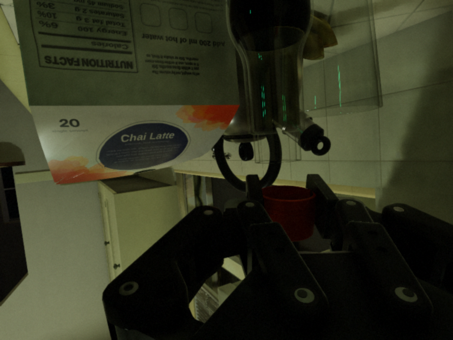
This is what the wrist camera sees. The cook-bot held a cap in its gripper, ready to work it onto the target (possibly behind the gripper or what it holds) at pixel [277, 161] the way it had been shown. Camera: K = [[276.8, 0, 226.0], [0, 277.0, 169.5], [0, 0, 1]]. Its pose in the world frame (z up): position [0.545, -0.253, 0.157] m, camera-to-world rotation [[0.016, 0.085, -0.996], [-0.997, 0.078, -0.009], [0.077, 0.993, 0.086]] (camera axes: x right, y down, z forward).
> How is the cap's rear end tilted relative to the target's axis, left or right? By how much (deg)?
4° left
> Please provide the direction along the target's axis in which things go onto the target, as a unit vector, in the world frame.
[0.00, 0.00, -1.00]
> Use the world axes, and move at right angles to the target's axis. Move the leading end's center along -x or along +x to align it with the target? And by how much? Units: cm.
Hard to tell from this view: somewhere between 1.2 cm -x and 0.0 cm. A closer look or another angle would help.
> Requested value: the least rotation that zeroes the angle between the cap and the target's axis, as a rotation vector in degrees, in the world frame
[3, 6, 0]
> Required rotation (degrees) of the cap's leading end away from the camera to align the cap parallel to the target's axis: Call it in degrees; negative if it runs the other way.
5
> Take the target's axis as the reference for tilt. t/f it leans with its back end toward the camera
false
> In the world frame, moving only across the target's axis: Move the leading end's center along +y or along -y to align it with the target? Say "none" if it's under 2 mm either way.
+y
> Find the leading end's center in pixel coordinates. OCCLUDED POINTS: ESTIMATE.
(286, 192)
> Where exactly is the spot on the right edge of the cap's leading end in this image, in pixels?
(315, 193)
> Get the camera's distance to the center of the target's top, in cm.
16.1 cm
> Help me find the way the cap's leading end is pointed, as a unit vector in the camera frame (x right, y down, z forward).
[-0.02, -0.98, -0.19]
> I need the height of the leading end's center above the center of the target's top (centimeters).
1.7
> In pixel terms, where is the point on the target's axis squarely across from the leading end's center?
(279, 191)
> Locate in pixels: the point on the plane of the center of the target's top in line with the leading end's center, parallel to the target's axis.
(284, 161)
